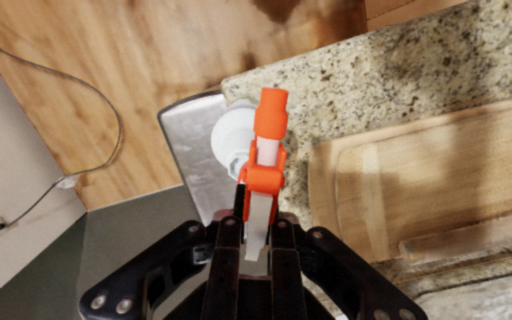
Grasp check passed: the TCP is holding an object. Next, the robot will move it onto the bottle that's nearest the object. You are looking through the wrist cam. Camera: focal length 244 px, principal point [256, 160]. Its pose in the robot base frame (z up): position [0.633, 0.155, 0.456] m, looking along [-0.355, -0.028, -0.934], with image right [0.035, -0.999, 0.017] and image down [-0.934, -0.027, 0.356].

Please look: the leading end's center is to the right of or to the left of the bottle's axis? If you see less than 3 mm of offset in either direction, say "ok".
Right

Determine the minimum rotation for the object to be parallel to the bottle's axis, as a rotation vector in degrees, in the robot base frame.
[2, 0, 0]

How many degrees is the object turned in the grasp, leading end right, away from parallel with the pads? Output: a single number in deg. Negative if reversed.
0.5

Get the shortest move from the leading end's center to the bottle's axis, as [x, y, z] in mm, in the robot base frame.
[-3.0, 14.9, 0.0]

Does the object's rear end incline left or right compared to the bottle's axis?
Left

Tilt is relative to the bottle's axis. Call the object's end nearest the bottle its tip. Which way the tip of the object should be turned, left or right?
It should be turned to the left.

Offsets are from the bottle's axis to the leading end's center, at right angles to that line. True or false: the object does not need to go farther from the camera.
False

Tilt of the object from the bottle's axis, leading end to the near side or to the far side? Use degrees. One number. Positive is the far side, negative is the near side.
-0.1

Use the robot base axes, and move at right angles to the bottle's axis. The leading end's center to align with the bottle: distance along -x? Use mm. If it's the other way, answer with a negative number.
3

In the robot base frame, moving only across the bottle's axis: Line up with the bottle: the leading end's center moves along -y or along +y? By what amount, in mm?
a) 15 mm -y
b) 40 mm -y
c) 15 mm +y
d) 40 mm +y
c

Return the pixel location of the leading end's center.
[258, 175]

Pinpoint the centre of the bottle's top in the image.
[241, 168]

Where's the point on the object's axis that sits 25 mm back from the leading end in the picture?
[257, 189]

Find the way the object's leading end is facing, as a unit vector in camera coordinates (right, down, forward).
[0.02, -0.36, 0.93]

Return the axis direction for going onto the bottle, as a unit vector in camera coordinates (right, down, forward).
[-0.02, -0.36, 0.93]

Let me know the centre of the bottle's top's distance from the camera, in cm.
23.1 cm

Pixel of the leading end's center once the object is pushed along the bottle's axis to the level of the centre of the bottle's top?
[257, 166]

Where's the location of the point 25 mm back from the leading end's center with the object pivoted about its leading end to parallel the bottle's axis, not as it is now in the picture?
[258, 189]

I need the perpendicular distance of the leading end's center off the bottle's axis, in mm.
15
